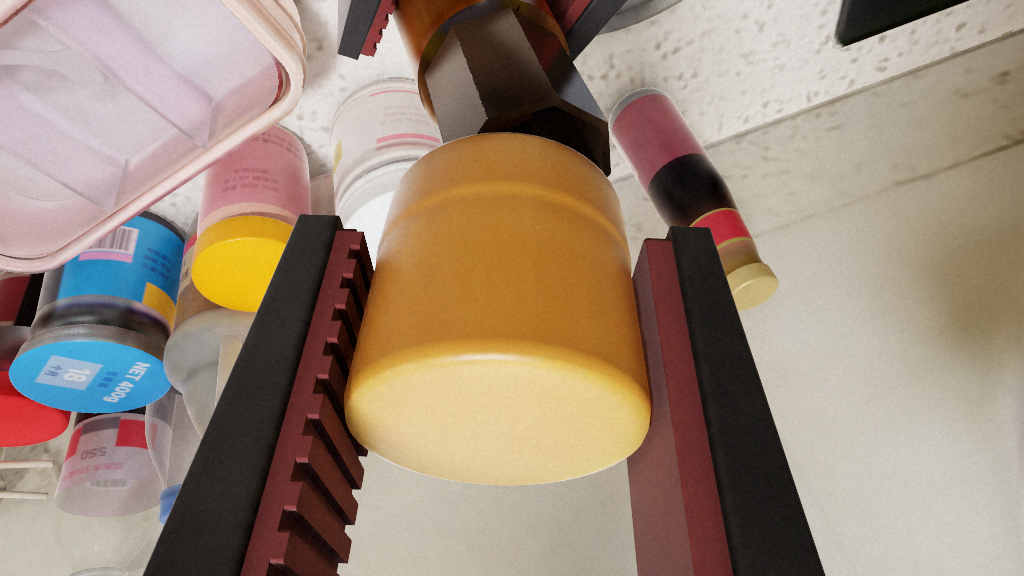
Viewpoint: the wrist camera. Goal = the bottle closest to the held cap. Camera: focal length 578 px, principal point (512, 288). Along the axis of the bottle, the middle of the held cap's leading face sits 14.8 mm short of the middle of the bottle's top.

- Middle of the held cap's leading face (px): (506, 225)
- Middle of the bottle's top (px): (534, 173)
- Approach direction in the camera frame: [-0.24, -0.76, 0.60]
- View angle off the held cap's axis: 46°
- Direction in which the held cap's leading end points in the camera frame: [0.02, -0.78, 0.62]
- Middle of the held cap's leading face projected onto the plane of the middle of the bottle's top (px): (484, 160)
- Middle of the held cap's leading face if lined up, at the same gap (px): (560, 236)
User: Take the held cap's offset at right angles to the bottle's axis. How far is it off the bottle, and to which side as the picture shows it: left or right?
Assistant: 7.0 mm to the left
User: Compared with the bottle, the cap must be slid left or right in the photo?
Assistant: Right
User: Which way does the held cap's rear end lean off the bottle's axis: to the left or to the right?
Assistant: Left
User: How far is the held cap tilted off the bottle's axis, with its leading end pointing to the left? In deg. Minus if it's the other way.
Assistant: -15
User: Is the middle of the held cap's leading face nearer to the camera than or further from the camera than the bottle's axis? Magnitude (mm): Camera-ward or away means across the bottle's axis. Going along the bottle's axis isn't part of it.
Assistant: 6.5 mm nearer
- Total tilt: 15°
